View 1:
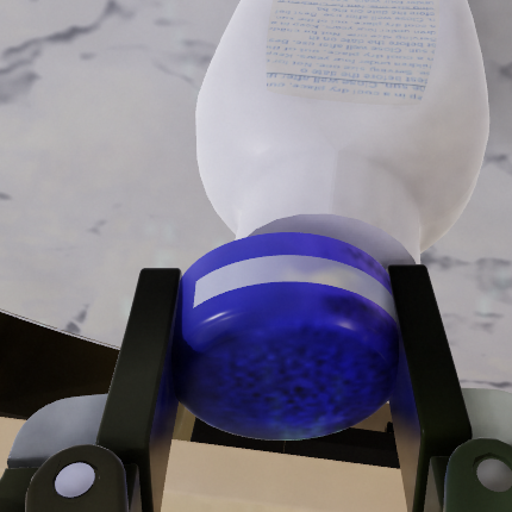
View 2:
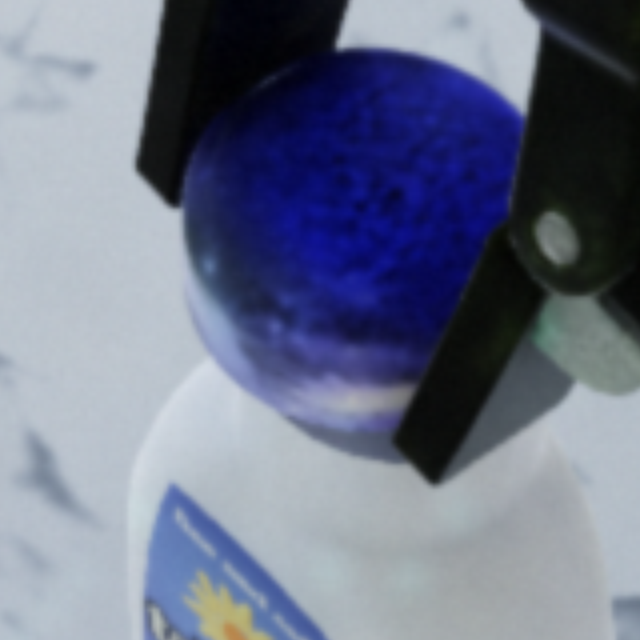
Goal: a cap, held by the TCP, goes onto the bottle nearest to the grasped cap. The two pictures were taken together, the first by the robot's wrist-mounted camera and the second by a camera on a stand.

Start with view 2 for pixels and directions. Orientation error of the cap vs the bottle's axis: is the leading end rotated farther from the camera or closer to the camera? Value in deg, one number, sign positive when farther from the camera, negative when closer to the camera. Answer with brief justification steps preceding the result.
Leading end at (361, 273)
10 mm back along its center line: (369, 223)
If it were straight, that would be at (368, 212)
The difference has a component of 10.8 px closer to the camera
At about 7.16 px/mm, that's 10.8 / 7.16 = 1.5 mm
Its back end leans asin(1.5 / 10) = 9° that way, so its leading end points farther from the camera
So: 9
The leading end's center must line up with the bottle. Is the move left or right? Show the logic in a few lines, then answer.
Leading end at (361, 273), bottle at (402, 329)
Gap along the axis ≈ 4.0 mm
Pushed straight on, it lands at (359, 296)
Its miss has a component of 47.6 px left
Scale that way ≈ 8.88 px/mm
Offset = 47.6 / 8.88 = 5.4 mm
So: right
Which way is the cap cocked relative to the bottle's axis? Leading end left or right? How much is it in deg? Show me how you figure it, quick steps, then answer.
Leading end at (361, 273)
10 mm back along its center line: (369, 223)
If it were straight, that would be at (368, 212)
The difference has a component of 2.4 px right
At about 9.4 px/mm, that's 2.4 / 9.4 = 0.3 mm
Its back end leans asin(0.3 / 10) = 2° that way, so its leading end points left
So: left, 2°
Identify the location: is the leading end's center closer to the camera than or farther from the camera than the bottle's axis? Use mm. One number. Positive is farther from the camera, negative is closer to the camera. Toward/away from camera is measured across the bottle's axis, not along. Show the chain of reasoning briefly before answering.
View 2: leading end at (361, 273), bottle at (402, 329)
View 1: leading end at (285, 303), bottle at (323, 288)
Let g be the gap along the axis, d the offset away from view 2's camera, and s the offset to the right in view 2
s ≈ -5.4 mm
In view 2 it looks 5.6 mm out along the axis: 0.62 g + 0.78 d + 0.02 s = 5.6
In view 1 it looks 3.4 mm out along the axis: 0.73 g - 0.5 d - 0.47 s = 3.4
Solving: g = 4.0 mm, d = 4.1 mm
So: 4.1
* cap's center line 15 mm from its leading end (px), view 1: (285, 380)
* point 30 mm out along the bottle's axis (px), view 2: (431, 138)
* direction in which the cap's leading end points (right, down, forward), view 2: [0.00, 0.36, 0.93]
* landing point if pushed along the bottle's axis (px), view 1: (287, 287)
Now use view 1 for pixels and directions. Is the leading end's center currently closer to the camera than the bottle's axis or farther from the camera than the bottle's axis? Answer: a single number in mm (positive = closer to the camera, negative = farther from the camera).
-0.9
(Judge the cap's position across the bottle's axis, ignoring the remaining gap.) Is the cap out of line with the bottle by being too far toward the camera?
No
